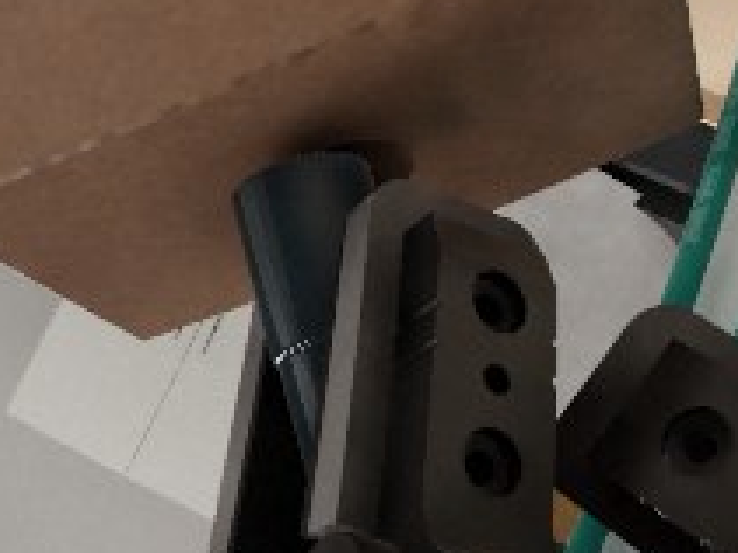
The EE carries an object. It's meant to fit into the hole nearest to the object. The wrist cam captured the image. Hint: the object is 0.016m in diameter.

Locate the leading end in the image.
x=299, y=182
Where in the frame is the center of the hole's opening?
x=346, y=179
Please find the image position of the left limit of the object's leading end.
x=230, y=202
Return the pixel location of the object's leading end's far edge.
x=306, y=205
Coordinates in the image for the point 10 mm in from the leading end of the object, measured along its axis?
x=321, y=265
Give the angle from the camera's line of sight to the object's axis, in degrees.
69.3°
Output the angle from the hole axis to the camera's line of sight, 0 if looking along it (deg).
62.9°
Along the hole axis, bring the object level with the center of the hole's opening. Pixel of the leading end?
x=293, y=159
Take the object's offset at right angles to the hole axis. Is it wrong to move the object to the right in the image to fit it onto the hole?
No
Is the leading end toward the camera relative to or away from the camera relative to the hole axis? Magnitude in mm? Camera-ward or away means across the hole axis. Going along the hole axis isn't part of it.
toward, 8 mm
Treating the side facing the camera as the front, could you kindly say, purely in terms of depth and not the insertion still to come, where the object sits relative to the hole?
In front of it
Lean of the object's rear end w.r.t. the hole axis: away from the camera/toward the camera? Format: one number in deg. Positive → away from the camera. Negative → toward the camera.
+6.9
